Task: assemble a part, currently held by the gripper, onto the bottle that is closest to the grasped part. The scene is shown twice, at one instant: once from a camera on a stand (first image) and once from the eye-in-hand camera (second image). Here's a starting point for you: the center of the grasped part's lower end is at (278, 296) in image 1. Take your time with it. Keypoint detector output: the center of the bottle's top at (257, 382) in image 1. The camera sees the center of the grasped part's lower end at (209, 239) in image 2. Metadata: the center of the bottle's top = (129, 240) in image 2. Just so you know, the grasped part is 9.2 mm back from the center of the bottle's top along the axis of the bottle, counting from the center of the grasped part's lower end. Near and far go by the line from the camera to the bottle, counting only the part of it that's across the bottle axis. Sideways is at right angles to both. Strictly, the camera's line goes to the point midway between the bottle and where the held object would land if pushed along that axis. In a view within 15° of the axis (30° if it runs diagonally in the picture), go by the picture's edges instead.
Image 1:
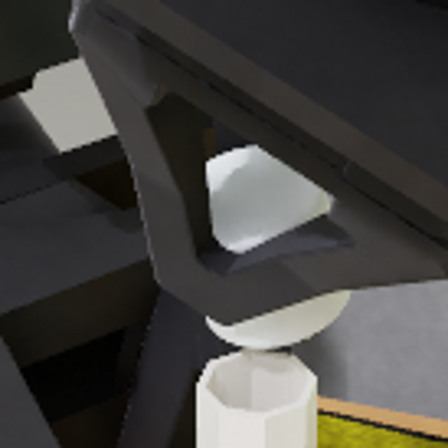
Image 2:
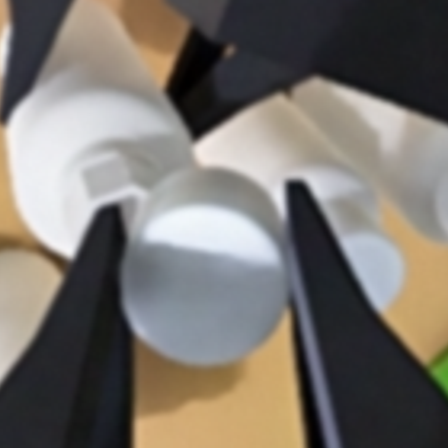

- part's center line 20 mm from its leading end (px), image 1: (250, 205)
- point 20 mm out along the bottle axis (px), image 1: (256, 279)
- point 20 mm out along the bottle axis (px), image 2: (150, 294)
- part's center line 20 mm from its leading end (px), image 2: (205, 282)
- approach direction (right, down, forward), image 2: [-0.25, -0.46, 0.85]
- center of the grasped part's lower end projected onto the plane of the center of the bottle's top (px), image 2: (197, 217)
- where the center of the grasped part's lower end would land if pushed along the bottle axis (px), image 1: (278, 342)

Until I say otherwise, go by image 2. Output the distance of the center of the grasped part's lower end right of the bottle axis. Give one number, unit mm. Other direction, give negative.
+12.0

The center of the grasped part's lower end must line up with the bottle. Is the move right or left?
left

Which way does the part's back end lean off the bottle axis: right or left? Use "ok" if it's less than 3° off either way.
left

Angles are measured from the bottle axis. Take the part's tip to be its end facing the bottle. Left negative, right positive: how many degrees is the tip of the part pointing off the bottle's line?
11°

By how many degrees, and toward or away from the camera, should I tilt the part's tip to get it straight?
12 degrees, toward the camera.

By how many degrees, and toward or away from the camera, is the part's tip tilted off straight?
12 degrees, away from the camera.

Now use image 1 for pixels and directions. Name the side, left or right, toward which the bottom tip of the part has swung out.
right

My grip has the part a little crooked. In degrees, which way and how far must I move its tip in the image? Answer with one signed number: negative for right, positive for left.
13°
